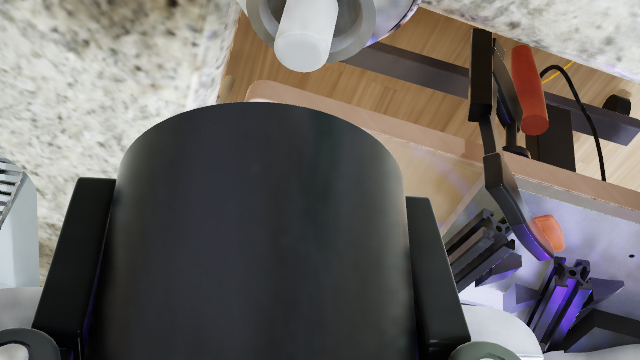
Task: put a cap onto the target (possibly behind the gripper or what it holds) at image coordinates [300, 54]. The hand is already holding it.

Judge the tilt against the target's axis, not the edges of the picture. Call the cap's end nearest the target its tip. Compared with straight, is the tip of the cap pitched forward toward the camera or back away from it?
The tip is pitched forward toward the camera.
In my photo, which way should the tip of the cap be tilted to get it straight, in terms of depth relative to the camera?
Away from the camera
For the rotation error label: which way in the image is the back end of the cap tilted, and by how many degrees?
Right, 10°
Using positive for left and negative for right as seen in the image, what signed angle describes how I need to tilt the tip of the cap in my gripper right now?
-10°
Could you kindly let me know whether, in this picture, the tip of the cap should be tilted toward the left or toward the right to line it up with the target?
The tip should be tilted toward the right.
